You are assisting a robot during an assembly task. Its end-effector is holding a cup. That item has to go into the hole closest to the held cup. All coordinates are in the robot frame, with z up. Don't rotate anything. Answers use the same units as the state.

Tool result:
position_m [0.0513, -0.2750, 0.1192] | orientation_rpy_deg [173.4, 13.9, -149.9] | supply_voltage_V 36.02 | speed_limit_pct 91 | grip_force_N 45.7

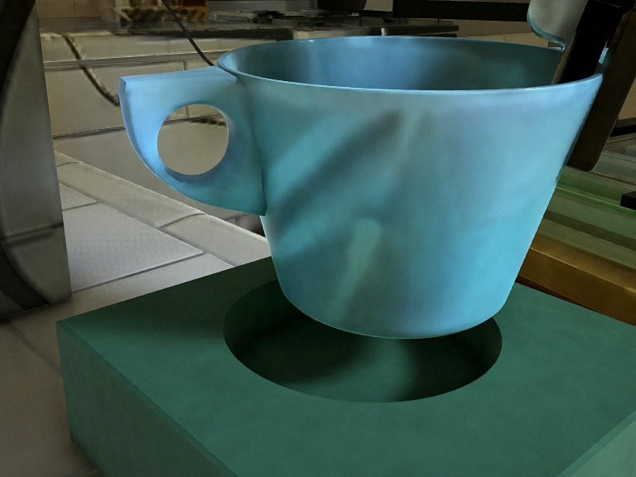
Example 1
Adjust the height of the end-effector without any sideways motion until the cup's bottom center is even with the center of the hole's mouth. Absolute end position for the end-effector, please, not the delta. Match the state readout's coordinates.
[0.0513, -0.2750, 0.1124]
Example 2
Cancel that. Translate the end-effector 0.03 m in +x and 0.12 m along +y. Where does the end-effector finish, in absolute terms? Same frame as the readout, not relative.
[0.0813, -0.1550, 0.1192]
